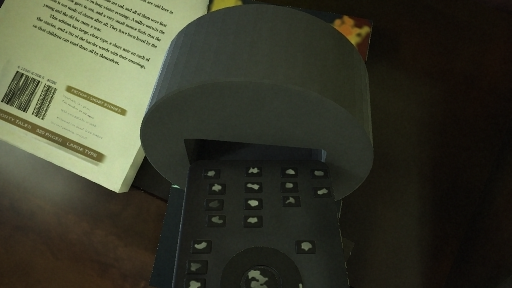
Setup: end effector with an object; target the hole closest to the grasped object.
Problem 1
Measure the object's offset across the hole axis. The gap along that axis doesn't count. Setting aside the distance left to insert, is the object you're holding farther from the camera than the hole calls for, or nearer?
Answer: Farther
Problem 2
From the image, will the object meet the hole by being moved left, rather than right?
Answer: Yes
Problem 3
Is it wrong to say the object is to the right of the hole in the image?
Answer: No
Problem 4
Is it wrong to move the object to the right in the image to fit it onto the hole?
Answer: Yes
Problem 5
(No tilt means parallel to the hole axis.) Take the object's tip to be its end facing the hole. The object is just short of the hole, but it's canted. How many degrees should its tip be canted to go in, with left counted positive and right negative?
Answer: -6.1°
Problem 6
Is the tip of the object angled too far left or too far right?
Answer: Too far left
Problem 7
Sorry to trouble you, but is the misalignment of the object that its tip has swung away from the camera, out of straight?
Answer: Yes
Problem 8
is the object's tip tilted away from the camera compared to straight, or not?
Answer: yes
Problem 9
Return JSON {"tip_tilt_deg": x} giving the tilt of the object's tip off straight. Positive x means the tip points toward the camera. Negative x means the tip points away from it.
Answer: {"tip_tilt_deg": -7.9}
